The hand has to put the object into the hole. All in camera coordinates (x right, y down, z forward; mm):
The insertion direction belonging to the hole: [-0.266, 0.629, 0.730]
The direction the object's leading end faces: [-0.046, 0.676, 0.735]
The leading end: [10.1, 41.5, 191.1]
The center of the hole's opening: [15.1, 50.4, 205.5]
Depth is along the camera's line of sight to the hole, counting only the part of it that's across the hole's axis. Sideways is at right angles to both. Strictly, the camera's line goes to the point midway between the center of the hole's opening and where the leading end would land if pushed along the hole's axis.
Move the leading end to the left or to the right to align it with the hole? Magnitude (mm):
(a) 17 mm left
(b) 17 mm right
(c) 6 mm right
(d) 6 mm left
c

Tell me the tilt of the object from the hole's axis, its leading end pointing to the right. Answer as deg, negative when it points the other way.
12

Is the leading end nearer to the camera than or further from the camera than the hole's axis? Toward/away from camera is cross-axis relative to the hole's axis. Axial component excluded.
Nearer
